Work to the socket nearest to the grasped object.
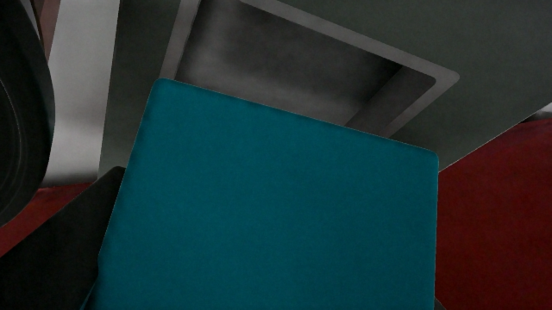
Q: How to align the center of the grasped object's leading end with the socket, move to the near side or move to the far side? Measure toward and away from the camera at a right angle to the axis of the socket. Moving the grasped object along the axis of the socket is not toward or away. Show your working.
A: Leading end at (267, 160), socket at (276, 107)
Gap along the axis ≈ 14.4 mm
Pushed straight in, it lands at (279, 98)
Its miss has a component of 9.8 px to the near side
Scale that way ≈ 3.21 px/mm
Offset = 9.8 / 3.21 = 3.1 mm
=> far side
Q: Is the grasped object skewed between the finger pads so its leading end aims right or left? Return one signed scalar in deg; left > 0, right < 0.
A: -1
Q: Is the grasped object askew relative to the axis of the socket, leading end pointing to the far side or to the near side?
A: near side
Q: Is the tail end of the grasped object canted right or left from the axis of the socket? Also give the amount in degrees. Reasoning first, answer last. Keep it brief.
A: Leading end at (267, 160)
20 mm back along its center line: (243, 274)
If it were straight, that would be at (246, 269)
The difference has a component of 2.2 px left
At about 6.39 px/mm, that's 2.2 / 6.39 = 0.3 mm
Its tail end leans asin(0.3 / 20) = 1° that way, so its leading end points right
=> left, 1 degree
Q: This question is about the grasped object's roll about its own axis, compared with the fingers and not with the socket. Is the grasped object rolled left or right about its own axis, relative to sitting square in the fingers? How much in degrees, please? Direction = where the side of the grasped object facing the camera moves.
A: left, 6 degrees
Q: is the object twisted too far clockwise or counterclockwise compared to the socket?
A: counterclockwise
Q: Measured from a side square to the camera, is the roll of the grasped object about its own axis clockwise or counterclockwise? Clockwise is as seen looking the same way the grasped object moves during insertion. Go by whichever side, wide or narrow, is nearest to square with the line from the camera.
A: clockwise
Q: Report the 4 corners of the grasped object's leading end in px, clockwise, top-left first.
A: (153, 63), (442, 150), (329, 212), (153, 166)
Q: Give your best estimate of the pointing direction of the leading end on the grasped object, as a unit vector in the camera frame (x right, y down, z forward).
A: [0.19, -0.91, 0.37]
